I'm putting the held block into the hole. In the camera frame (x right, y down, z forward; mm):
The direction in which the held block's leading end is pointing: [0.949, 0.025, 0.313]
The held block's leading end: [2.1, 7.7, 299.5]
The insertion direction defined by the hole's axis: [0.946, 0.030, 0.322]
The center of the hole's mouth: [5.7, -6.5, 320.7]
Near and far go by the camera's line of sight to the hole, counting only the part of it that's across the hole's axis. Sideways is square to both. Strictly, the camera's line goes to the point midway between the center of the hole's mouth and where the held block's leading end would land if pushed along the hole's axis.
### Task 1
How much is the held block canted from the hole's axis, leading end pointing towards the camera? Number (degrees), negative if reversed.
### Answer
1

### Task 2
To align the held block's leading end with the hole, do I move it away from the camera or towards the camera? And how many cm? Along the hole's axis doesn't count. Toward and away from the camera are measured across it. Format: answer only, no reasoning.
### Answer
Away, 1.91 cm

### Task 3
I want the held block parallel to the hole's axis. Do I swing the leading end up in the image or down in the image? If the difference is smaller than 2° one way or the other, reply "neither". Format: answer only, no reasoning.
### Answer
neither

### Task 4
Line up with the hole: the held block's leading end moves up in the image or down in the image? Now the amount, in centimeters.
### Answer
Up, 1.43 cm
